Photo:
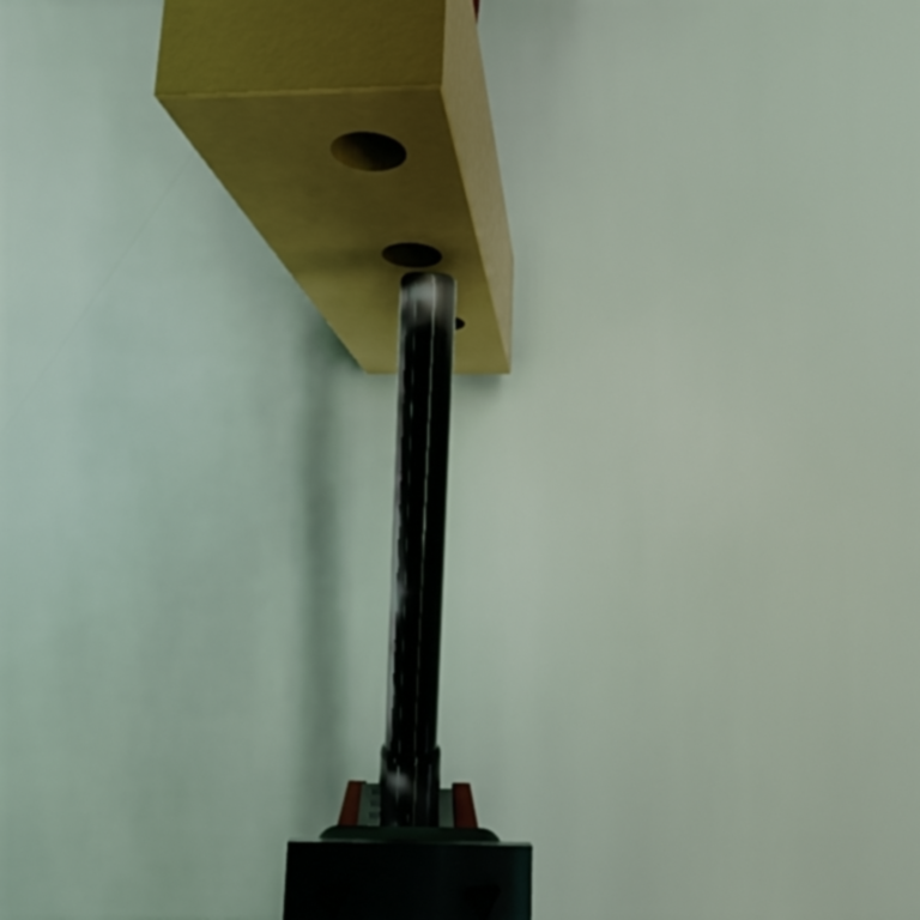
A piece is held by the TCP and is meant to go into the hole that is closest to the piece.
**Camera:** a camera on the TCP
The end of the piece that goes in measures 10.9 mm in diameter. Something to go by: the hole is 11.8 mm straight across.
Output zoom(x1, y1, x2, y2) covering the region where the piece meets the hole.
zoom(300, 220, 530, 450)
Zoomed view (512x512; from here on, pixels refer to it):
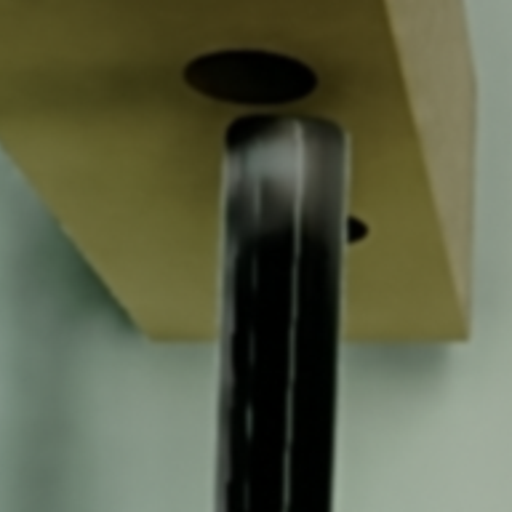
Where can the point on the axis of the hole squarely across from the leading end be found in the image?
(248, 117)
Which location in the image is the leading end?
(287, 118)
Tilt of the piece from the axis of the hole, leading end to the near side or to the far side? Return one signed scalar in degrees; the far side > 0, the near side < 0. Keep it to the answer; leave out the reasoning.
-17.2
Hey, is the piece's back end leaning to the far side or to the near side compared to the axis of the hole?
Far side
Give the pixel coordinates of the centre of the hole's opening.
(250, 78)
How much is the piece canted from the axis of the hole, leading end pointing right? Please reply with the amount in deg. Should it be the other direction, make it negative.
-0.6
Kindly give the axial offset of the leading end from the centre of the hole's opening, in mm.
4 mm
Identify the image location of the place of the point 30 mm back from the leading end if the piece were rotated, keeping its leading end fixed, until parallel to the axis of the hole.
(272, 450)
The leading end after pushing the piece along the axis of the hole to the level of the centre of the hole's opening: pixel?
(289, 79)
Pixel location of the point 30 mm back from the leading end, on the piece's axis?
(275, 459)
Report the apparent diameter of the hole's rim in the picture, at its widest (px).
134 px
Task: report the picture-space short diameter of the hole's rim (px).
54 px
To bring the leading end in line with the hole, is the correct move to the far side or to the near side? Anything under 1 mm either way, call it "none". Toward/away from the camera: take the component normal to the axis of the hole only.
none
